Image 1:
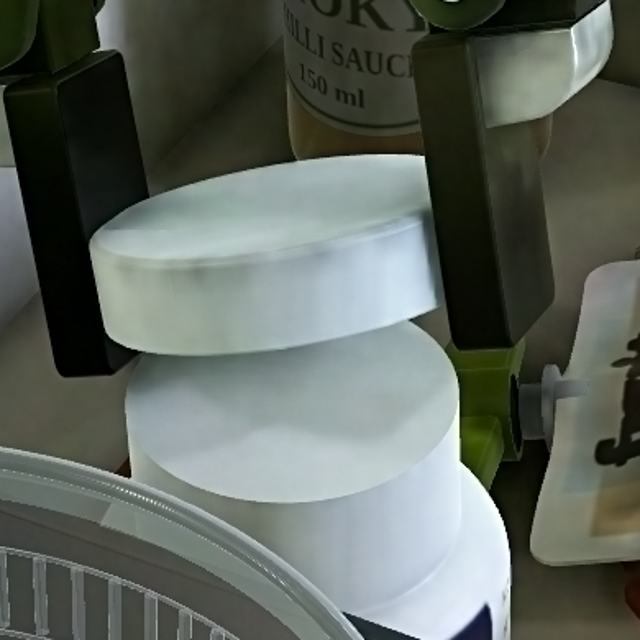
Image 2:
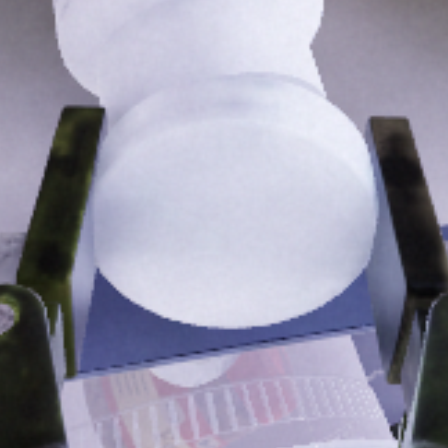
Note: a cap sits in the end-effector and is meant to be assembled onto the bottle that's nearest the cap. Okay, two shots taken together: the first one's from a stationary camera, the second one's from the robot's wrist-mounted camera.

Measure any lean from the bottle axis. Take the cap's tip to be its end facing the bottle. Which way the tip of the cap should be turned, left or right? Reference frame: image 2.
It should be turned to the left.
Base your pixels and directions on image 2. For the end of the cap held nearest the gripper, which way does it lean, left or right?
left
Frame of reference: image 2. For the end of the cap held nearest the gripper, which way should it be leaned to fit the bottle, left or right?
right
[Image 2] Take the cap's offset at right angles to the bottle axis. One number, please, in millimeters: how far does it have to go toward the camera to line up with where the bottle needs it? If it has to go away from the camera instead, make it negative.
-4.6 mm
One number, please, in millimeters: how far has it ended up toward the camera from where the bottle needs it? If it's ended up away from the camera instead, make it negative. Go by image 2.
+4.6 mm
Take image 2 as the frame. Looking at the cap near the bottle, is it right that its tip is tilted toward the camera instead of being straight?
No
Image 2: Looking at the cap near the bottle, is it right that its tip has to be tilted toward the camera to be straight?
Yes
